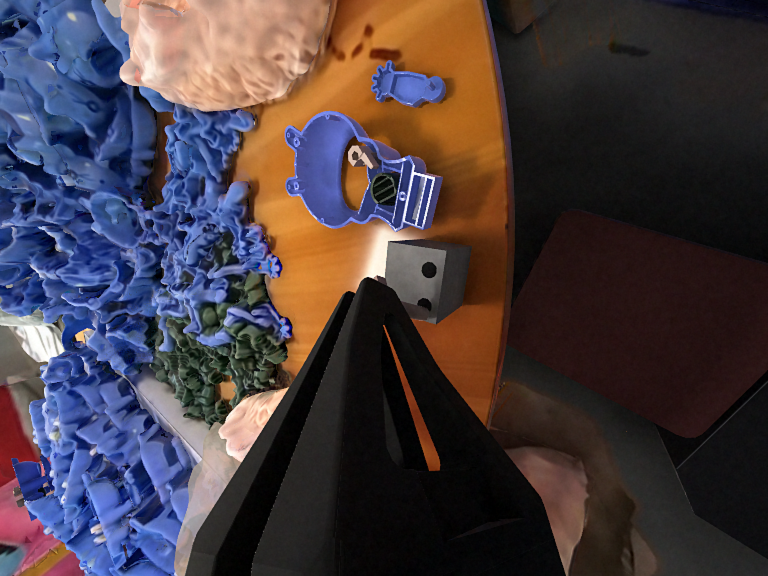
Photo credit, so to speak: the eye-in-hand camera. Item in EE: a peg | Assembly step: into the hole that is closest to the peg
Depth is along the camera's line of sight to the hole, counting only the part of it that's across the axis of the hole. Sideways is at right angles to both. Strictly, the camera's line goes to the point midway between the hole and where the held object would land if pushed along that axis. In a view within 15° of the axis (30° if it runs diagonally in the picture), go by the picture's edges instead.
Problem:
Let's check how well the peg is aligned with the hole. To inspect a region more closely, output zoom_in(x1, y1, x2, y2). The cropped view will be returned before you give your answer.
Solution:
zoom_in(370, 270, 470, 370)
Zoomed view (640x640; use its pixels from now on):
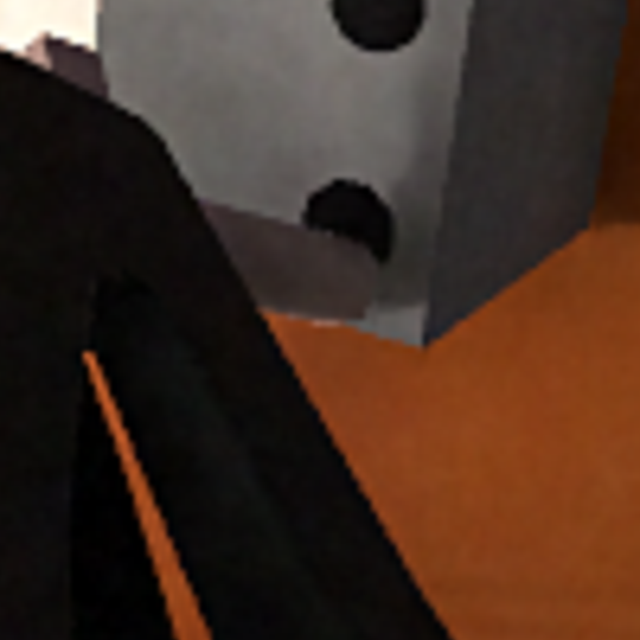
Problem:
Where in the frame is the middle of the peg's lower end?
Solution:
(343, 282)
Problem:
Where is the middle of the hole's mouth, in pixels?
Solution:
(348, 228)
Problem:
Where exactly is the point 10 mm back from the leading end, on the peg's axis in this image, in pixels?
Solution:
(253, 260)
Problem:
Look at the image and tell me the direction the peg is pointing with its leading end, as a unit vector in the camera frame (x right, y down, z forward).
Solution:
[0.70, 0.21, 0.68]
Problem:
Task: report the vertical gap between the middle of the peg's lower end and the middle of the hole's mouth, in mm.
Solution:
3.1 mm
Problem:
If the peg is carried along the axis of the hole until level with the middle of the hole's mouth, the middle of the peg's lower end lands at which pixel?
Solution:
(362, 271)
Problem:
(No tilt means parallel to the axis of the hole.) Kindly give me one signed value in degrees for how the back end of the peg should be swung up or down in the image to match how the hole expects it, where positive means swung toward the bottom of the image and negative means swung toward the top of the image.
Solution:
+25.8°
